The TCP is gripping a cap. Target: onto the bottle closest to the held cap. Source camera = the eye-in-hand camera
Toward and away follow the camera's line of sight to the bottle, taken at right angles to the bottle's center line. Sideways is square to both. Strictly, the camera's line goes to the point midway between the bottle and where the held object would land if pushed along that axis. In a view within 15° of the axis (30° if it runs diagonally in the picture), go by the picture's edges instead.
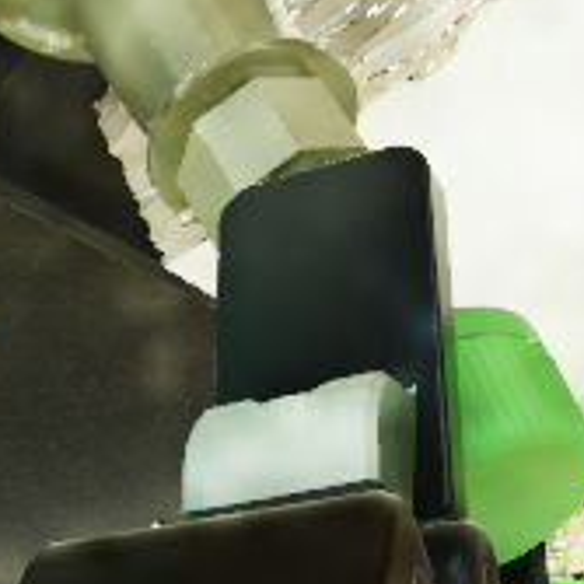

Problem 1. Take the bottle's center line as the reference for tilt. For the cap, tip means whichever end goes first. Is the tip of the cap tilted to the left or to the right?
The tip is tilted to the right.
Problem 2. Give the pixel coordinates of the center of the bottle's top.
(307, 219)
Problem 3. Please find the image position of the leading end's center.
(420, 391)
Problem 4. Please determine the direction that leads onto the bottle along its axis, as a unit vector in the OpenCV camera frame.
[-0.43, -0.73, 0.52]
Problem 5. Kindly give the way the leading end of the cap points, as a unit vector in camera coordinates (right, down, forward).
[-0.35, -0.78, 0.51]
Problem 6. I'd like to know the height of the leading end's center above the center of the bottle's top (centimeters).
2.6
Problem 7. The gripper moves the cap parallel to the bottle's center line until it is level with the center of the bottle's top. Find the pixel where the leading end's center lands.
(312, 222)
